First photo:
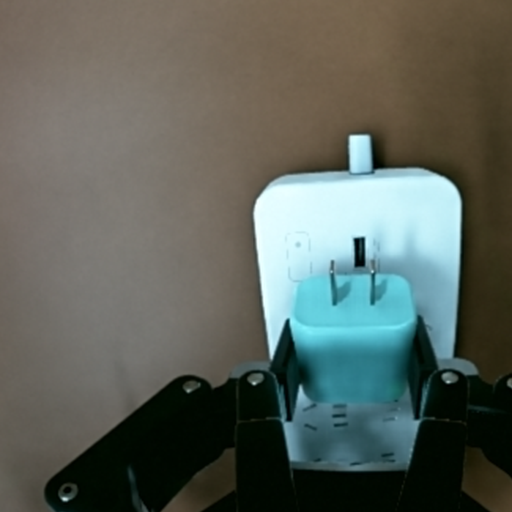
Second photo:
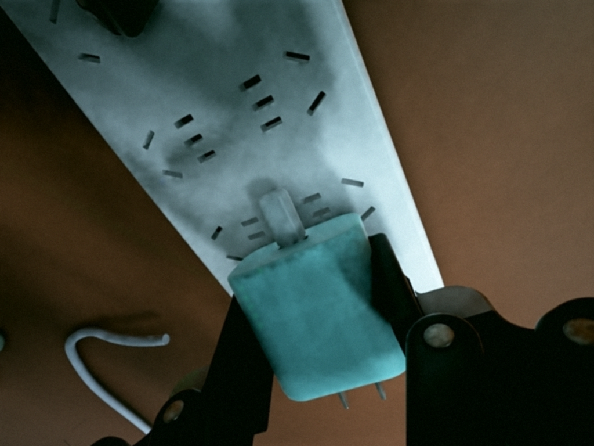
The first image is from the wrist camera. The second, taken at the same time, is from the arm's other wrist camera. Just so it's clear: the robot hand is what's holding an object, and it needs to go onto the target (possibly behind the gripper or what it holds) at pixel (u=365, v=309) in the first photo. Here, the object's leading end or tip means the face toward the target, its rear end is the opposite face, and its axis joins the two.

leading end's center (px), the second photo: (324, 284)

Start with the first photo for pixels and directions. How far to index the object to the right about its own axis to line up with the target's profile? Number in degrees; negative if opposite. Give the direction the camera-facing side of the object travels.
0

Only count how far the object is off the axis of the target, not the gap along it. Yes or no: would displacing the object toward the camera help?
No

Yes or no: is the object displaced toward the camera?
Yes
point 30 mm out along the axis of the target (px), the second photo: (298, 322)
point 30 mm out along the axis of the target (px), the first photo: (378, 342)
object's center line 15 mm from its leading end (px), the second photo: (321, 303)
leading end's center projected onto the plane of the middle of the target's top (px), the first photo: (350, 303)
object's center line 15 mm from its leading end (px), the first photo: (354, 342)

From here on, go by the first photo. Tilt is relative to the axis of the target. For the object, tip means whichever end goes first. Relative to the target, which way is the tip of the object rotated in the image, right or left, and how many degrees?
Right, 12 degrees

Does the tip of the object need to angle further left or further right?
Further left
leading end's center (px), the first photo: (354, 314)

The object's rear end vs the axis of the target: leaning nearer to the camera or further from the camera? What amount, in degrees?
17 degrees further

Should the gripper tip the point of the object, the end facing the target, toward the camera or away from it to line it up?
Away from it
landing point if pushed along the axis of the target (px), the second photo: (326, 262)
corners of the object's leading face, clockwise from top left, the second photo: (257, 248), (346, 212), (393, 320), (305, 347)
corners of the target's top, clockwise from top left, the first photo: (251, 188), (462, 176), (450, 397), (279, 416)

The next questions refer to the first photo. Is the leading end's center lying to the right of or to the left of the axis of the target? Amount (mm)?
5.1 mm left
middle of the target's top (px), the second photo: (308, 260)
